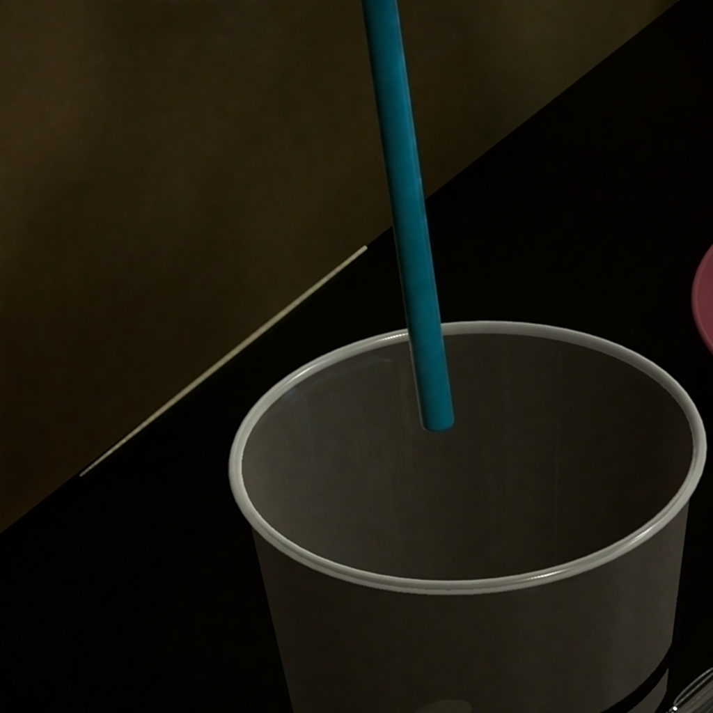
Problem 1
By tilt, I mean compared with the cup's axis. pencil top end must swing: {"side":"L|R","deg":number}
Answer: {"side":"R","deg":4}
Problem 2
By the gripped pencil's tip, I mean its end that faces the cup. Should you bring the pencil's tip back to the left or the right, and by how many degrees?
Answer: The left, 4°
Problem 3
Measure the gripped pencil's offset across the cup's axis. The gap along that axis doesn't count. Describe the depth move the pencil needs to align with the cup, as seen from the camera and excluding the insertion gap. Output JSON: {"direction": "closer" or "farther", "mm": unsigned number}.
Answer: {"direction": "farther", "mm": 0.6}
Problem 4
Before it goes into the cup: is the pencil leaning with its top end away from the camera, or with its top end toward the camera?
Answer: away
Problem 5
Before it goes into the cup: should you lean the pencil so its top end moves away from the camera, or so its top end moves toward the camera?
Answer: toward
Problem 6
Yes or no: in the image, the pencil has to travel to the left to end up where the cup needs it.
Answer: No
